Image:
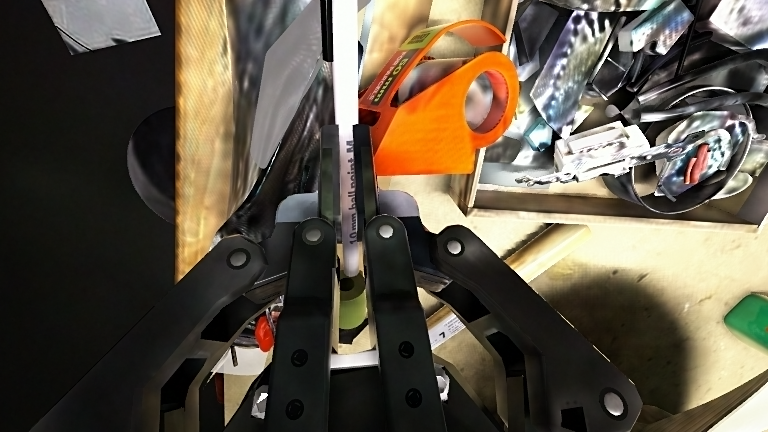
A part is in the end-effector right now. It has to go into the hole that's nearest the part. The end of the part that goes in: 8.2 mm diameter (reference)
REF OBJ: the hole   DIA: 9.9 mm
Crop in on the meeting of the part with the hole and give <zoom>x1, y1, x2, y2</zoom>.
<zoom>300, 210, 410, 320</zoom>
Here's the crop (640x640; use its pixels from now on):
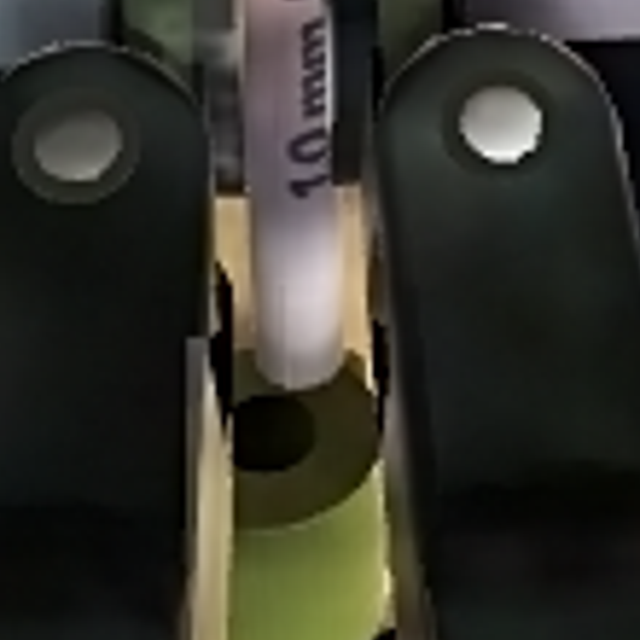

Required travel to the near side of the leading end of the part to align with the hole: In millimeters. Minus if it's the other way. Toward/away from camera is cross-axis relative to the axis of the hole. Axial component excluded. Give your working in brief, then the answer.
Leading end at (300, 356), hole at (267, 432)
Gap along the axis ≈ 14.2 mm
Pushed straight in, it lands at (305, 458)
Its miss has a component of 28.7 px to the near side
Scale that way ≈ 8.12 px/mm
Offset = 28.7 / 8.12 = 3.5 mm
Answer: -3.5

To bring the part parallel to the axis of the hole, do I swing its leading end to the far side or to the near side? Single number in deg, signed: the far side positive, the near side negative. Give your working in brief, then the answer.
If it were straight, the part would be seen about 43° from end-on
It's seen about 40° from end-on
Its tail end leans 43 - 40 = 3° to the near side, so its leading end points to the far side
Answer: -3

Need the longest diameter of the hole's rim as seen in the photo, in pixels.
102 px

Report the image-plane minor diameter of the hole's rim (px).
78 px

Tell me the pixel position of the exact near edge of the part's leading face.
(302, 391)

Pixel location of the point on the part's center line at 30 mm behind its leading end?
(292, 110)

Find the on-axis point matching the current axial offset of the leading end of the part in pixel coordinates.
(260, 331)

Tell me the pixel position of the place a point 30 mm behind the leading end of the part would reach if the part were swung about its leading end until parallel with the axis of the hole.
(286, 101)

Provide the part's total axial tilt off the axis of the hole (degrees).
2 deg
